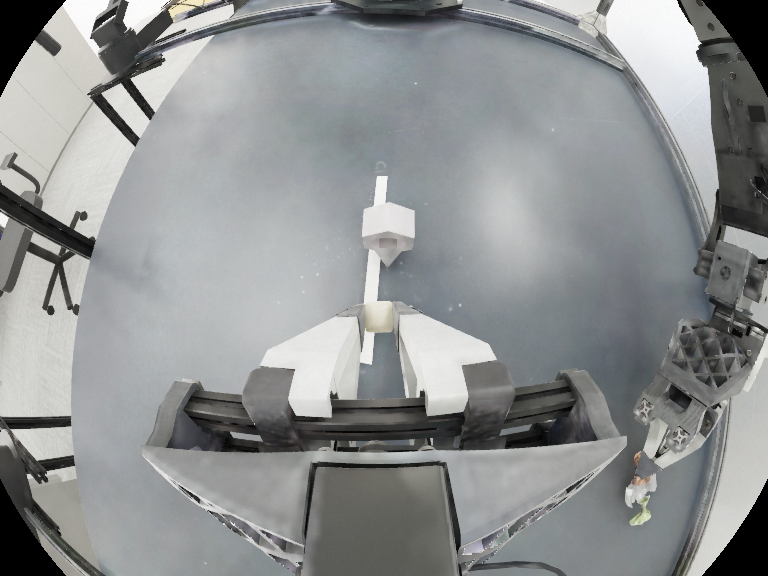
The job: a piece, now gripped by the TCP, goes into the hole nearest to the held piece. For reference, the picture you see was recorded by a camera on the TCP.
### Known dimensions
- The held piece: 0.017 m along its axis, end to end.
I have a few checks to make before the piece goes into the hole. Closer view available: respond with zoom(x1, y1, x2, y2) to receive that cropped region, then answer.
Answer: zoom(310, 210, 440, 340)
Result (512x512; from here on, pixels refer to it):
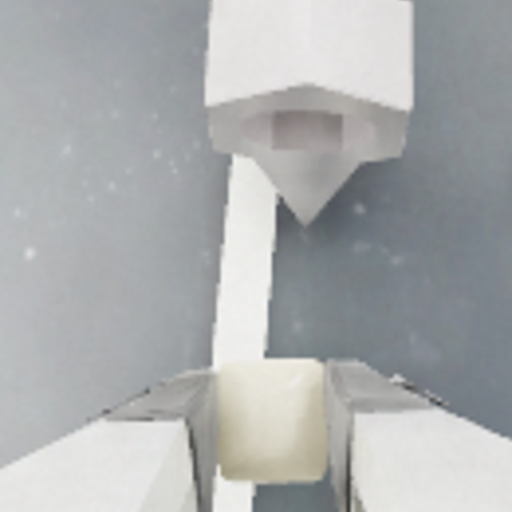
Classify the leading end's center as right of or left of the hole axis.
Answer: left
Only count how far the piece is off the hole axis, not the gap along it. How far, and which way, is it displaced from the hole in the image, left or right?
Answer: 4.1 mm left
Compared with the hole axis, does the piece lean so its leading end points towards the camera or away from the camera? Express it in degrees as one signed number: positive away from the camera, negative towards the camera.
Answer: 0
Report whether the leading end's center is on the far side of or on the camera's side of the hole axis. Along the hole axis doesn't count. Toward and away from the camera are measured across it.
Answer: far side
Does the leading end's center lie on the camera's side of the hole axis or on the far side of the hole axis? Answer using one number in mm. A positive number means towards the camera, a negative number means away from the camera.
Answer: -7.9
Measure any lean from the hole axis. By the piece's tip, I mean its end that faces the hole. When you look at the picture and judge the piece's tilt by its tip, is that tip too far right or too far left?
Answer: The tip is too far left.
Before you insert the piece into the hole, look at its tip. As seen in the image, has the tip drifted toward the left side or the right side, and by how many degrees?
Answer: The left side, 4 degrees
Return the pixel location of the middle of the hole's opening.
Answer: (307, 131)
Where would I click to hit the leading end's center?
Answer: (270, 362)
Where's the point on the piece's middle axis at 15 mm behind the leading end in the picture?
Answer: (273, 465)
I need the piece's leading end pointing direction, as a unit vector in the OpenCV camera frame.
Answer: [-0.03, -0.97, 0.25]
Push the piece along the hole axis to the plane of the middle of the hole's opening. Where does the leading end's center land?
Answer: (279, 151)
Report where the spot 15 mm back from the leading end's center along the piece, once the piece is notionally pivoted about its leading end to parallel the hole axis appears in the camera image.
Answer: (266, 465)
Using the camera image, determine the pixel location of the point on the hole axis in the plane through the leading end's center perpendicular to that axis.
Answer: (300, 351)
